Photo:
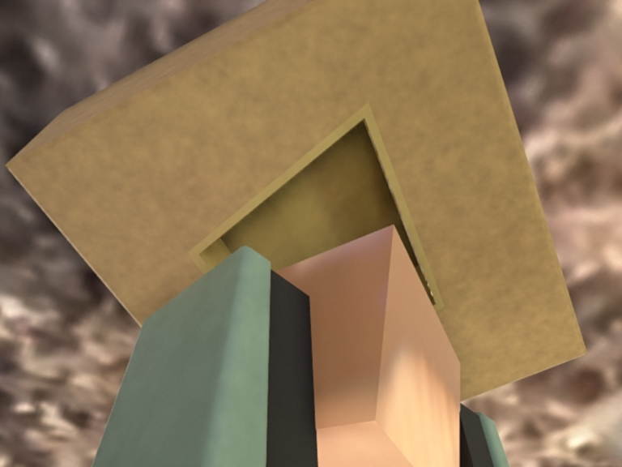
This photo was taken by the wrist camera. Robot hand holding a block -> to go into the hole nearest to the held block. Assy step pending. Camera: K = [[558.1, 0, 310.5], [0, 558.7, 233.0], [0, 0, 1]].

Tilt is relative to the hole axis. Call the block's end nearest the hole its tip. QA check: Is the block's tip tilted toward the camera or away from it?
The tip is tilted 20° toward the camera.
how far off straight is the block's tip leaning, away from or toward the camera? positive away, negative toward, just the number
-20°
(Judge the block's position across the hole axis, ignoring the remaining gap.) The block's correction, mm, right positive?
-2.1 mm
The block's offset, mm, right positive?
2.1 mm
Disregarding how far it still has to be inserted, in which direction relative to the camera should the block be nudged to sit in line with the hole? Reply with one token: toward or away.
toward
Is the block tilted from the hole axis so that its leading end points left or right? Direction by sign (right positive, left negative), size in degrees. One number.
16
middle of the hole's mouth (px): [326, 274]
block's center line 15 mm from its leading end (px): [335, 412]
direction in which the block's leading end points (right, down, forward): [0.16, -0.77, 0.61]
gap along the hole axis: 13.3 mm
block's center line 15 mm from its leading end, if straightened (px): [359, 392]
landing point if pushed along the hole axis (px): [338, 282]
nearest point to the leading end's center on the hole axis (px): [333, 318]
